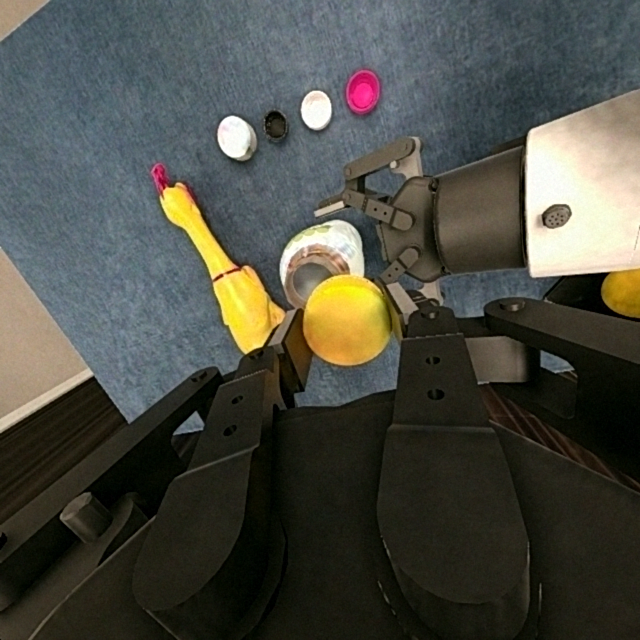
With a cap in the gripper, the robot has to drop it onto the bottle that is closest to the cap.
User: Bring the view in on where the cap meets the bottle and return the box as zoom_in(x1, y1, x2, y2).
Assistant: zoom_in(210, 160, 460, 410)
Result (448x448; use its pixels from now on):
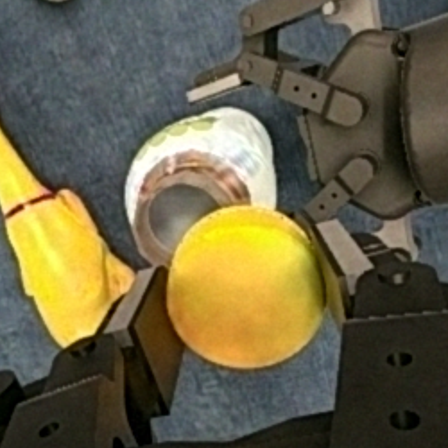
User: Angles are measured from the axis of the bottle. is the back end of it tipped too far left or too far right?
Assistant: right
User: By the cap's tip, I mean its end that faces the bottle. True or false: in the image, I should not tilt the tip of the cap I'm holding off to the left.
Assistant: True
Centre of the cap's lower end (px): (244, 275)
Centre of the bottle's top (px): (181, 229)
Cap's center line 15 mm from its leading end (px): (245, 299)
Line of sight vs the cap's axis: 23°
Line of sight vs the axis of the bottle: 19°
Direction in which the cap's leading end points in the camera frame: [0.07, -0.40, 0.91]
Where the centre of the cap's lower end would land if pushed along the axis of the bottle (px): (248, 246)
